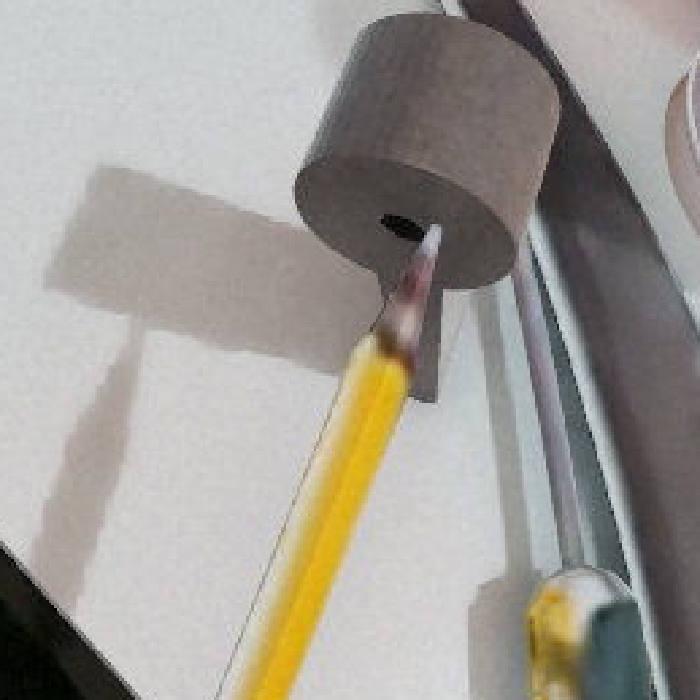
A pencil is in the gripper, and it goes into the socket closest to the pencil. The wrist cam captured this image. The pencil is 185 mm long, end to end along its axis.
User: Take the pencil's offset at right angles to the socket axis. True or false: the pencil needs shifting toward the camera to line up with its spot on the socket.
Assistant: False

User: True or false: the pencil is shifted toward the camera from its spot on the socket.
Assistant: True
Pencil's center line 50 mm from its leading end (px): (328, 506)

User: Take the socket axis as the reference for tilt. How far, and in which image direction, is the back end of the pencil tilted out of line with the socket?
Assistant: 2° to the left

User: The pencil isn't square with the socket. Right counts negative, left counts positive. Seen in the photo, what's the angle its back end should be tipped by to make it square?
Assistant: -2°
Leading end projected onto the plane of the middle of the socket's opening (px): (437, 222)
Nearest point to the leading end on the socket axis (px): (402, 232)
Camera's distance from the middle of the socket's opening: 18.5 cm
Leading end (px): (436, 226)

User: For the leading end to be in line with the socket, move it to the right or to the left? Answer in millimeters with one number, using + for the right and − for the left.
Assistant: -5.0

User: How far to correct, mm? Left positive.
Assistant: 5.0 mm

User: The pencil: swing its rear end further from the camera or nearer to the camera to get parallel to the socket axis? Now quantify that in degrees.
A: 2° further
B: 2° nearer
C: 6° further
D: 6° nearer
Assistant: D

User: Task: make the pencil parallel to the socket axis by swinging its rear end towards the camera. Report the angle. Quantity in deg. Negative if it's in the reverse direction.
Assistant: 6
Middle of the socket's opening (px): (403, 228)
